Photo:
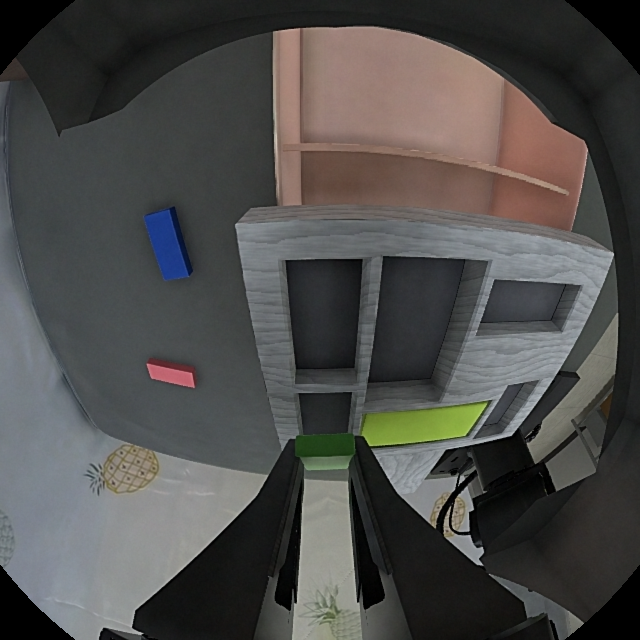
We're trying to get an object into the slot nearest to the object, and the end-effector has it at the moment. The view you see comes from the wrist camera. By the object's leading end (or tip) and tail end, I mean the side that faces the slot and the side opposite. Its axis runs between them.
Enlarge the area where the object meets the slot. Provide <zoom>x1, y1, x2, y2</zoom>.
<zoom>260, 370, 410, 520</zoom>
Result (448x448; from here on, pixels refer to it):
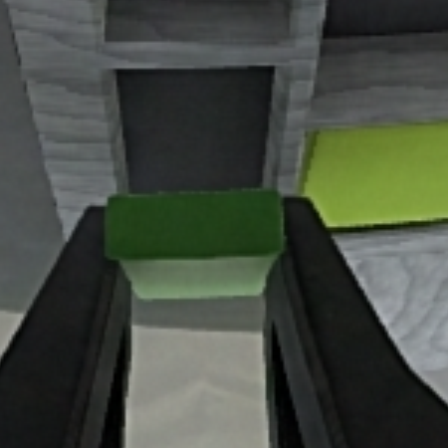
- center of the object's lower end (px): (196, 226)
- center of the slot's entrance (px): (197, 173)
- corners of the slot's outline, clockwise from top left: (104, 71), (290, 67), (264, 244), (127, 247)
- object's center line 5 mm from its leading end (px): (197, 263)
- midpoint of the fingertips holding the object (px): (197, 229)
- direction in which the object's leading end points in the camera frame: [-0.03, -0.80, 0.60]
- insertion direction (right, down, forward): [-0.01, -0.58, 0.81]
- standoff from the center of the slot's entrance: 9 mm
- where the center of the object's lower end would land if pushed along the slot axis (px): (194, 172)
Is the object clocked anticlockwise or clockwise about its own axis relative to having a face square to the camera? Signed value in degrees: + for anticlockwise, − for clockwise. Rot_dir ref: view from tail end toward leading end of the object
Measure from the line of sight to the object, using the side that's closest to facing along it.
0.5
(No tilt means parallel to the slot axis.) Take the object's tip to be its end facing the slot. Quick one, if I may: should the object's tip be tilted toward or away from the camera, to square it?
Away
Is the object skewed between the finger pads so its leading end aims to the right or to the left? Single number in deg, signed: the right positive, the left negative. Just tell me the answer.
-1.6
